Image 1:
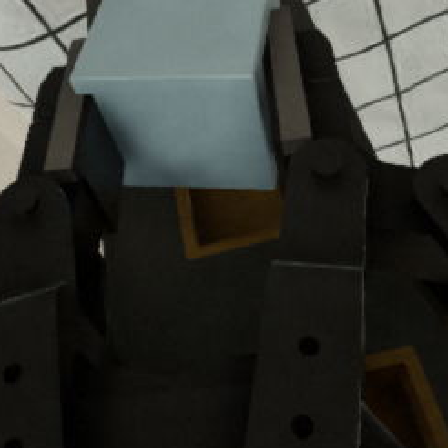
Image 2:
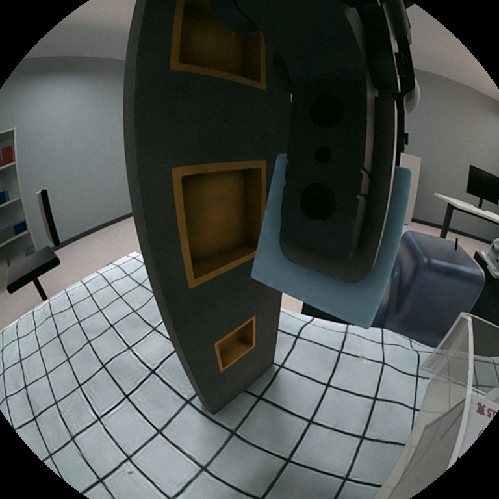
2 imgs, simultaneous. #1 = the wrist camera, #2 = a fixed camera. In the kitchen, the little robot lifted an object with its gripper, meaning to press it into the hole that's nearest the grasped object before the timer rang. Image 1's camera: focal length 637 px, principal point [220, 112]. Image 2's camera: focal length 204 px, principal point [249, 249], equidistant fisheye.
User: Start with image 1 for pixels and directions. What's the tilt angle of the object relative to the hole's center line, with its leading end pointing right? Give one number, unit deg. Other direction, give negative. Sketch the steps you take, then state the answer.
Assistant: Leading end at [209, 126]
30 mm back along its center line: [182, 32]
If it were straight, that would be at [187, 29]
The difference has a component of 5.2 px left
At about 4.91 px/mm, that's 5.2 / 4.91 = 1.1 mm
Its back end leans asin(1.1 / 30) = 2° that way, so its leading end points right
Answer: 2
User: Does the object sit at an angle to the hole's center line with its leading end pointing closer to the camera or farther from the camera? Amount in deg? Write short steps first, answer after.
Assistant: Leading end at [209, 126]
30 mm back along its center line: [182, 32]
If it were straight, that would be at [187, 29]
The difference has a component of 1.5 px closer to the camera
At about 3.1 px/mm, that's 1.5 / 3.1 = 0.5 mm
Its back end leans asin(0.5 / 30) = 1° that way, so its leading end points farther from the camera
Answer: 1° farther
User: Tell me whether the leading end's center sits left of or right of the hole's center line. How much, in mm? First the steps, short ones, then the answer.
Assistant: Leading end at [209, 126], hole at [253, 169]
Gap along the axis ≈ 23.5 mm
Pushed straight in, it lands at [223, 184]
Its miss has a component of 32.9 px left
Scale that way ≈ 3.76 px/mm
Offset = 32.9 / 3.76 = 8.8 mm
Answer: 8.8 mm left
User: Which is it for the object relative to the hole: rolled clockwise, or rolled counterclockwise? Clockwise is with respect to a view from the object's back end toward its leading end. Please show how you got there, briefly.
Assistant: Across its leading end, its midline runs from [139, 125] to [283, 126]
Matched to the hole, that would run from [138, 145] to [281, 107]
So it's rolled about 20° clockwise
Answer: Clockwise
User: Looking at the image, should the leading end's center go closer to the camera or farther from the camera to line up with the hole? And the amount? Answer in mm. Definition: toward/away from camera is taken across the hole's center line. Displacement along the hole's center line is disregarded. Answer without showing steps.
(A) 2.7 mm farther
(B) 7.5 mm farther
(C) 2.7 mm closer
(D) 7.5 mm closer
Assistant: A
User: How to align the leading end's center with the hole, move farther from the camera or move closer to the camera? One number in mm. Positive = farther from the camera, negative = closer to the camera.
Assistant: 2.7
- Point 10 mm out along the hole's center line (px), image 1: [249, 146]
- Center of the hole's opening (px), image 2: [229, 219]
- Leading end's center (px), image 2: [293, 222]
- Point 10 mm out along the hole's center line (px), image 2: [247, 225]
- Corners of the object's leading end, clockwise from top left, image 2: [276, 153], [321, 185], [302, 267], [249, 277]
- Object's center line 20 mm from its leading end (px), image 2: [348, 236]
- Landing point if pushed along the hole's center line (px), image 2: [245, 209]
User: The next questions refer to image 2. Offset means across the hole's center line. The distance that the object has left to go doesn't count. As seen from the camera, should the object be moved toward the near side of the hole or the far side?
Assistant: near
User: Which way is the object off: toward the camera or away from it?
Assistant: Away from the camera, 7.2 mm.
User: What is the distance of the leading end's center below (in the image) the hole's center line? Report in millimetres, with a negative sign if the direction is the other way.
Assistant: -5.7
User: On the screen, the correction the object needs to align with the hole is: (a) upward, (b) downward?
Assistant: (b) downward
